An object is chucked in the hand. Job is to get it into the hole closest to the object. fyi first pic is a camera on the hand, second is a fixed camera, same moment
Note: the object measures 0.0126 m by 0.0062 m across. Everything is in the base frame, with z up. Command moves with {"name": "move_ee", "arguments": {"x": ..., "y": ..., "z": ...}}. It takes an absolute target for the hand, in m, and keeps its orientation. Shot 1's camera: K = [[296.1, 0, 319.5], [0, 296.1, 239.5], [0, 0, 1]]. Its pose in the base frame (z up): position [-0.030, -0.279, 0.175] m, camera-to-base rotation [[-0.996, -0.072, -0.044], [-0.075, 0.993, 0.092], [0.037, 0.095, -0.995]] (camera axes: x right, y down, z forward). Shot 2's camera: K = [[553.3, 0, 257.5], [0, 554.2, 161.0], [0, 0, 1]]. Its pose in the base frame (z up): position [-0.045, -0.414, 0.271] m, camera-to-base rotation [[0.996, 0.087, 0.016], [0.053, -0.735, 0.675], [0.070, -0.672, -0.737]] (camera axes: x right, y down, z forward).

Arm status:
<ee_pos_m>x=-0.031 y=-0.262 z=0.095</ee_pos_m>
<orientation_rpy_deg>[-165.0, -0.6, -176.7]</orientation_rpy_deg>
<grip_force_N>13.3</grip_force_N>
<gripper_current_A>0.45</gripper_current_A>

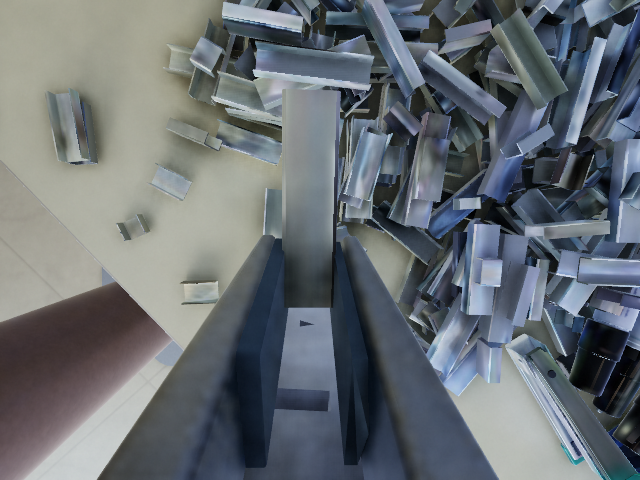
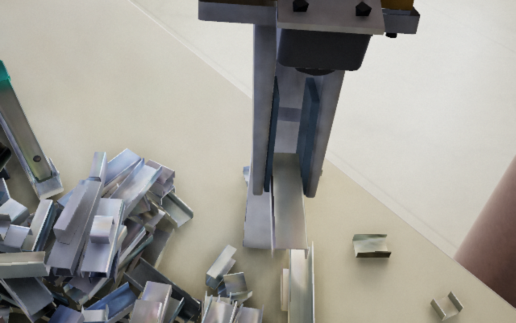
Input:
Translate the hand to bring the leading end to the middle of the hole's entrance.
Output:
{"name": "move_ee", "arguments": {"x": -0.031, "y": -0.239, "z": 0.099}}
